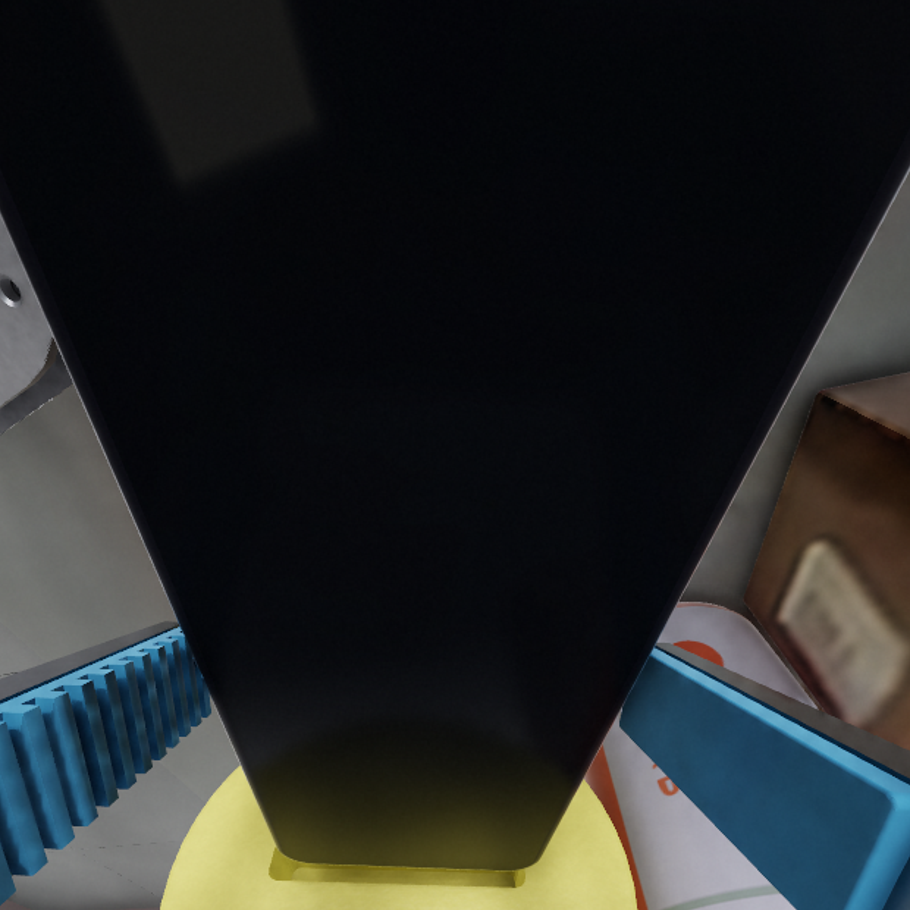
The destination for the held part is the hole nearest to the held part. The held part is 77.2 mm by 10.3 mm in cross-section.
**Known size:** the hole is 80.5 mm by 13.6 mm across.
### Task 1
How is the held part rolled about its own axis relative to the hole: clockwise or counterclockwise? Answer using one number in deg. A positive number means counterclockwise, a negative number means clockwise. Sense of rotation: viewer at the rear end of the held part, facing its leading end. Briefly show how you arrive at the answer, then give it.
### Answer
Across its leading end, its midline runs from (299,850) to (518,858)
Matched to the hole, that would run from (300,847) to (518,860)
So it's rolled about 1° counterclockwise
Answer: 1

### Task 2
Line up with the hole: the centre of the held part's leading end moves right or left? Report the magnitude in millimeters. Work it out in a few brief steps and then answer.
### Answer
Leading end at (409,854), hole at (395,862)
Gap along the axis ≈ 5.0 mm
Pushed straight in, it lands at (410,861)
Its miss has a component of 14.4 px right
Scale that way ≈ 3.17 px/mm
Offset = 14.4 / 3.17 = 4.5 mm
Answer: left, 4.5 mm

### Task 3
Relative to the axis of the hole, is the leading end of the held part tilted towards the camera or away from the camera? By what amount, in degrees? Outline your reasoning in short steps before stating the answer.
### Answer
If it were straight, the held part would be seen about 25° from end-on
It's seen about 24° from end-on
Its rear end leans 25 - 24 = 1° towards the camera, so its leading end points away from the camera
Answer: away, 1 degree

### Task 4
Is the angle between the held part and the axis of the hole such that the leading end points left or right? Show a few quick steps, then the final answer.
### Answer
Leading end at (409,854)
50 mm back along its center line: (413,760)
If it were straight, that would be at (396,759)
The difference has a component of 16.6 px right
At about 4.35 px/mm, that's 16.6 / 4.35 = 3.8 mm
Its rear end leans asin(3.8 / 50) = 4° that way, so its leading end points left
Answer: left
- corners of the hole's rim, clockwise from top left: (277,839), (522,845), (526,888), (265,880)
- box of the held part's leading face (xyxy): [298, 836, 517, 872]
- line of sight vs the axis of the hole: 24 degrees
